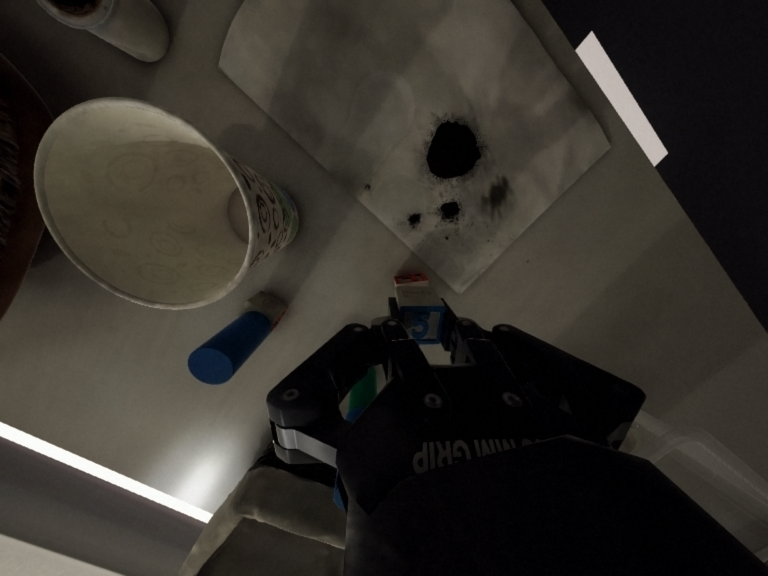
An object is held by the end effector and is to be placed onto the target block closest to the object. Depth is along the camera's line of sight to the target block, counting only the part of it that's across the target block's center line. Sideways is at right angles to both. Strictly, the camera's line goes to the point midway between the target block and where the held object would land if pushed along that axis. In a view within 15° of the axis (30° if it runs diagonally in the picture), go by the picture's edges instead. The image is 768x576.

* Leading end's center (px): (413, 304)
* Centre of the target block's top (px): (414, 298)
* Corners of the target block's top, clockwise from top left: (396, 284), (429, 279), (431, 311), (399, 315)
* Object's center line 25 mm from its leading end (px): (419, 321)
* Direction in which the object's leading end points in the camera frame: [-0.05, -0.41, 0.91]
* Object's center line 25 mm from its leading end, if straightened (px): (419, 317)
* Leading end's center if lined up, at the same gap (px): (420, 311)

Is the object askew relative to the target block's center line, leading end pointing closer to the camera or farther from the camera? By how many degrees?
Closer, 7°

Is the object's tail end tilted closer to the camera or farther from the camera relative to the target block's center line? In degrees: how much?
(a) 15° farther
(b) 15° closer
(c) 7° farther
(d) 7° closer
c

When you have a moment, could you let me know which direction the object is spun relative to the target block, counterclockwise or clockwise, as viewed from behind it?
Clockwise

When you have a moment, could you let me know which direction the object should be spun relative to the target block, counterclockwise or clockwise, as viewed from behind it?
Counterclockwise

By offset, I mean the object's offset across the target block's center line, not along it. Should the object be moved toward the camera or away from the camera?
away from the camera

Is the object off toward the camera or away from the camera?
toward the camera

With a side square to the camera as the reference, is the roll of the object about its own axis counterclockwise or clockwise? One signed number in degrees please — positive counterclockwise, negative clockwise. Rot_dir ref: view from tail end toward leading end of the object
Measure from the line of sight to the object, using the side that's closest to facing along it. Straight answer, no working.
-21
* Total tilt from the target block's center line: 7°
